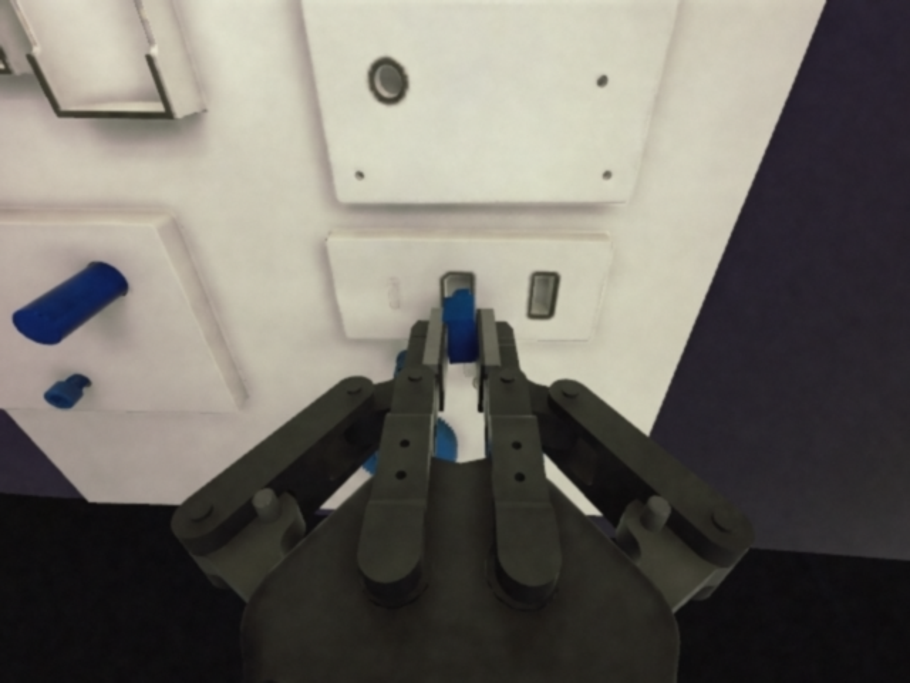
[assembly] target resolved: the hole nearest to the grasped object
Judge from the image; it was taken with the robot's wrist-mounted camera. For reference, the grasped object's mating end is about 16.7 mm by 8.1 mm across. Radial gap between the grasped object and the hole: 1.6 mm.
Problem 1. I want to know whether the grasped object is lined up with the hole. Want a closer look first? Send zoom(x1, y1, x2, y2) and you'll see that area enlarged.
zoom(390, 240, 540, 390)
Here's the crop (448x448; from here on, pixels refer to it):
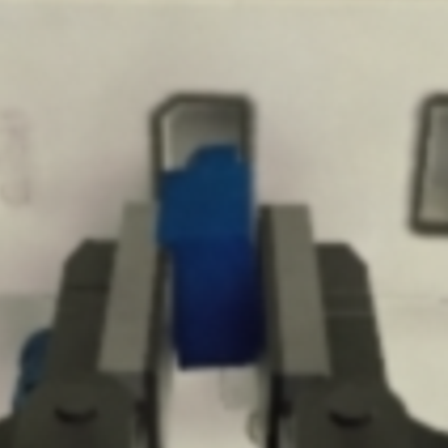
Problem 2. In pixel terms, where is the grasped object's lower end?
(217, 195)
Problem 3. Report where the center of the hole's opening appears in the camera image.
(201, 165)
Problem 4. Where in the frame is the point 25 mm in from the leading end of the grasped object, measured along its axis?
(213, 300)
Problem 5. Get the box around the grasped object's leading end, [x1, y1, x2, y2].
[185, 143, 249, 244]
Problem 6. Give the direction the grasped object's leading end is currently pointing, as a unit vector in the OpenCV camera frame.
[0.04, -0.61, 0.79]
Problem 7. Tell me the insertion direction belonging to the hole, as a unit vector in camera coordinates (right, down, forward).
[0.03, -0.60, 0.80]
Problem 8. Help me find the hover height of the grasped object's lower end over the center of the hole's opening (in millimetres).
4.8 mm
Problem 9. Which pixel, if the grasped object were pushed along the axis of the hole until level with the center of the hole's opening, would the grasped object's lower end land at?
(218, 178)
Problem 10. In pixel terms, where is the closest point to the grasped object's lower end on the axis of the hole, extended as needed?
(200, 182)
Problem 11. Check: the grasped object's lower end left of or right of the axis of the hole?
Right
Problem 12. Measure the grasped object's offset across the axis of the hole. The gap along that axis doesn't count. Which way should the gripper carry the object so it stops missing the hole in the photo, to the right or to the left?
It should carry it to the left.
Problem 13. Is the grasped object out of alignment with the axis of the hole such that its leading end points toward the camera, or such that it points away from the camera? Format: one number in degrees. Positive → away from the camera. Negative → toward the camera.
-1
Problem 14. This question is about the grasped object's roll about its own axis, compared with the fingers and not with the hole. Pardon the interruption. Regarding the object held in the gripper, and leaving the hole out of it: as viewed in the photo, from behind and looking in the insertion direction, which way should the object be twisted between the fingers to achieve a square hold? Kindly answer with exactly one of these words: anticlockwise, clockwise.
clockwise
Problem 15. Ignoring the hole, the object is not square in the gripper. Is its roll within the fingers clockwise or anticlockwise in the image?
Anticlockwise
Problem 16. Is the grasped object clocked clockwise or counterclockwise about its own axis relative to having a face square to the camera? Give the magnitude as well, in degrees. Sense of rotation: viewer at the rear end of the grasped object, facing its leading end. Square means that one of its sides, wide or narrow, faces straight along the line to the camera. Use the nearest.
Counterclockwise, 9°
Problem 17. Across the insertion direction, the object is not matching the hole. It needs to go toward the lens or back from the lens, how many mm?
Toward the lens, 2.1 mm.
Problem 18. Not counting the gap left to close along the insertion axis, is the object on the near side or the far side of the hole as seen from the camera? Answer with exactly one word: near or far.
far
